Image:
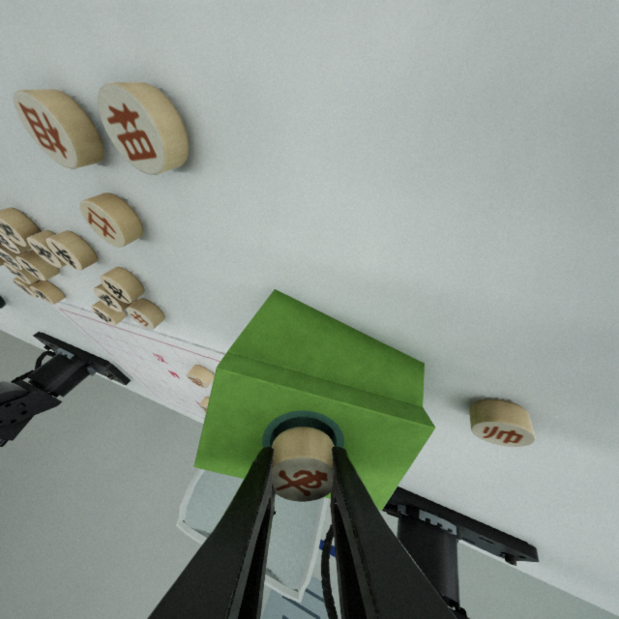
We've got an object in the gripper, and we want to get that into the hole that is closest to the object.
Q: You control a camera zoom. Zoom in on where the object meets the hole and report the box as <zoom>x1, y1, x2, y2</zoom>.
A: <zoom>240, 390, 370, 520</zoom>
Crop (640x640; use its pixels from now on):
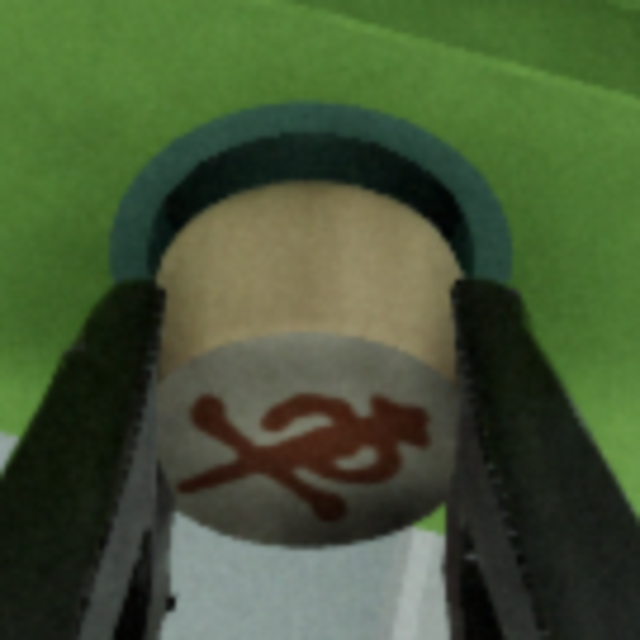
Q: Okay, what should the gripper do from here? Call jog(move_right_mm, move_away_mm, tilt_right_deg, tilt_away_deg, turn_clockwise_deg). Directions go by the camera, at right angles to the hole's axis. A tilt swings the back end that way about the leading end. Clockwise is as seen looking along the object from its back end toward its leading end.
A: jog(0.0, 1.0, -1, -4, 0)
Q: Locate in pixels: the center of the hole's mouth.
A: [310, 263]
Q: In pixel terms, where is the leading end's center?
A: [309, 284]
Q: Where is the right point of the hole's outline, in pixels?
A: [474, 268]
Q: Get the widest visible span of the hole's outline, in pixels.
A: 326
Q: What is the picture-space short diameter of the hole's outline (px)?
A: 246
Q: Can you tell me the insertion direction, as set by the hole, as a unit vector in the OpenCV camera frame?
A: [0.01, -0.33, 0.94]
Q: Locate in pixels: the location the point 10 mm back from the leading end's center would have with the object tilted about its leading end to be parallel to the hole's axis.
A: [305, 407]
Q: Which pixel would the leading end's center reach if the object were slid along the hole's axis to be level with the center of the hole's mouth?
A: [310, 254]
